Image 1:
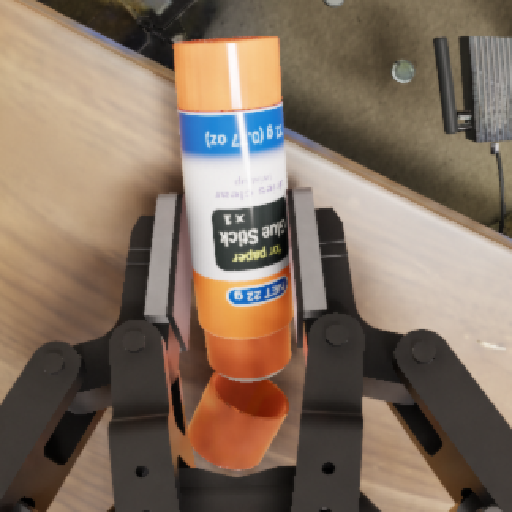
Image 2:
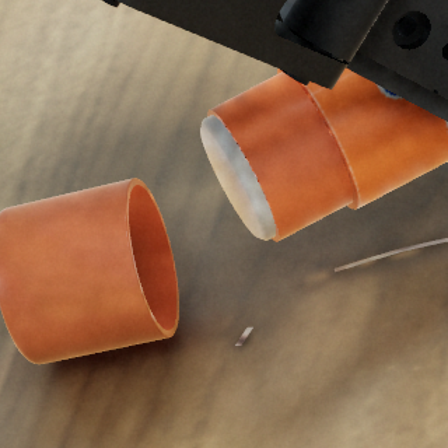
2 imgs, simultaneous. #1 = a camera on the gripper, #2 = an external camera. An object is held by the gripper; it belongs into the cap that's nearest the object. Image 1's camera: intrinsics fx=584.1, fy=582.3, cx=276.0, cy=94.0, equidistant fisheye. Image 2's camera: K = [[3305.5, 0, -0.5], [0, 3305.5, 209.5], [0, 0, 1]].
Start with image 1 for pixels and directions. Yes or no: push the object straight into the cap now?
No. Swing the object's tail end 24.3 degrees right and 9.1 degrees away from the camera, pivoting on its leading end. Shift the object 4.3 mm right and 8.5 mm away from the camera. Then guide it straight in.
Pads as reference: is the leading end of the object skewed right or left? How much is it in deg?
Right, 0.4 degrees
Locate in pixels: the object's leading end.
(250, 362)
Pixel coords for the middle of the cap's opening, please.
(250, 392)
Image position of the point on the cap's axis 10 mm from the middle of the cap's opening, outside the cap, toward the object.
(262, 369)
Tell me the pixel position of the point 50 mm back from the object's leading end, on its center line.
(237, 208)
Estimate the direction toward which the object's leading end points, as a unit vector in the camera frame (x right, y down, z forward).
[0.05, 0.99, 0.13]
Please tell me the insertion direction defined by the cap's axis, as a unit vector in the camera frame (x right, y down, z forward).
[-0.38, 0.92, 0.06]
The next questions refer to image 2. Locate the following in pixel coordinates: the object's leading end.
(230, 182)
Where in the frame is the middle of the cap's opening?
(153, 257)
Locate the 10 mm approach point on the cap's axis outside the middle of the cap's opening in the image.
(210, 244)
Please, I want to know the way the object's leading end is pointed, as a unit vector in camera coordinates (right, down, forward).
[-0.88, 0.46, -0.08]
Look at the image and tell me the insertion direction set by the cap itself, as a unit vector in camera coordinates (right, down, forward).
[-0.93, 0.21, 0.29]
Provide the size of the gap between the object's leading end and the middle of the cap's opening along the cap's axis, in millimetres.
15.3 mm
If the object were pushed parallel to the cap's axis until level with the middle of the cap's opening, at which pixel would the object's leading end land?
(143, 202)
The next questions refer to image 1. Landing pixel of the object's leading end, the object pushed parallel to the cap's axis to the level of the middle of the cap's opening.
(232, 399)
